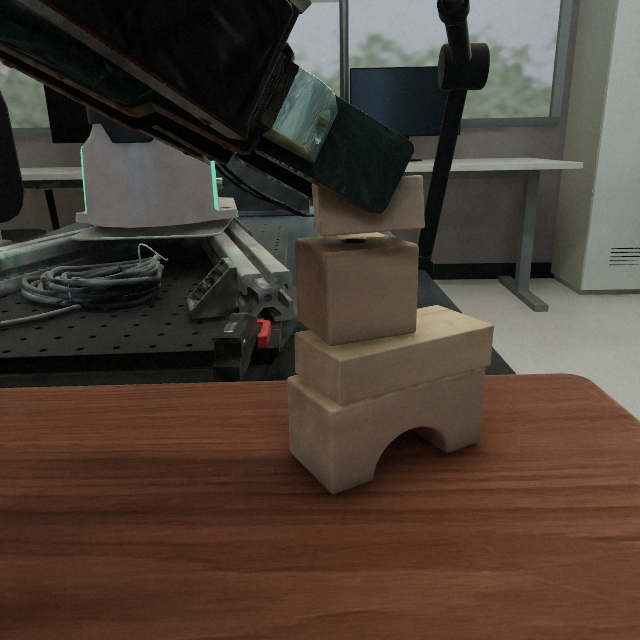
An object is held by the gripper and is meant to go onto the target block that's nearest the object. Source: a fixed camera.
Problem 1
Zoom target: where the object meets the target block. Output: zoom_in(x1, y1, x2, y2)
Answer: zoom_in(210, 80, 520, 390)
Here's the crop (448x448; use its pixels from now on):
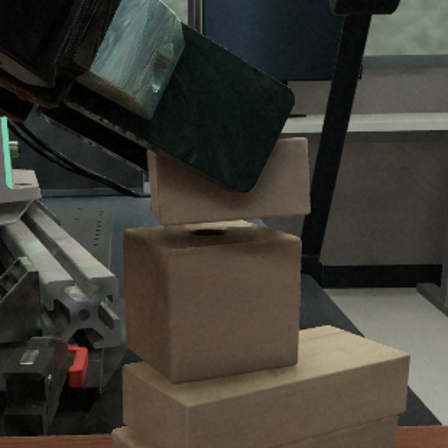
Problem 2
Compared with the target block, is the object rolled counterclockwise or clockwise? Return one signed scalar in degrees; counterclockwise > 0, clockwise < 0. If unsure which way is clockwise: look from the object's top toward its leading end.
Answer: -17
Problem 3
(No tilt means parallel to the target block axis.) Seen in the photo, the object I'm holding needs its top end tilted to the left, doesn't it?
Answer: No
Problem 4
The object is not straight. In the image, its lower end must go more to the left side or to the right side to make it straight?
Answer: left
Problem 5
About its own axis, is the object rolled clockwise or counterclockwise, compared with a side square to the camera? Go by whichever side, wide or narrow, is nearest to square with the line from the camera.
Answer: Counterclockwise
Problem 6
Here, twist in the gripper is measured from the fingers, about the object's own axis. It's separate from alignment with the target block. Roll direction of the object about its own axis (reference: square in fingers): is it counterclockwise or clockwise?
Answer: Clockwise
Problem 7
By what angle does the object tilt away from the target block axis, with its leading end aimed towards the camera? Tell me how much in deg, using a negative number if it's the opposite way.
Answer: 4
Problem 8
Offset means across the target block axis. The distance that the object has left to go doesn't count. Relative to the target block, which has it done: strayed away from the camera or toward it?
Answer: toward
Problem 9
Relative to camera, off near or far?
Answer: Near
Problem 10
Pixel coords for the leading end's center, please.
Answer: [225, 215]
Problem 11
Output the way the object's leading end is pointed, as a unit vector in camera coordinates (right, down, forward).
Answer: [0.07, 0.97, 0.23]
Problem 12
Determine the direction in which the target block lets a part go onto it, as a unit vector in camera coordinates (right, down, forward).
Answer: [0.02, 0.95, 0.31]
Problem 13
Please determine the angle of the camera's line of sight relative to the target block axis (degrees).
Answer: 80°
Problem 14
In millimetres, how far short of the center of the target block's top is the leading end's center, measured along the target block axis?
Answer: 5 mm
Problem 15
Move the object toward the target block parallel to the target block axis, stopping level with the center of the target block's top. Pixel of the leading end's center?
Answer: [225, 237]
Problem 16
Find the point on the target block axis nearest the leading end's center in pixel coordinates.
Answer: [208, 210]
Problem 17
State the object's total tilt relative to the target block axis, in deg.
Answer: 5°
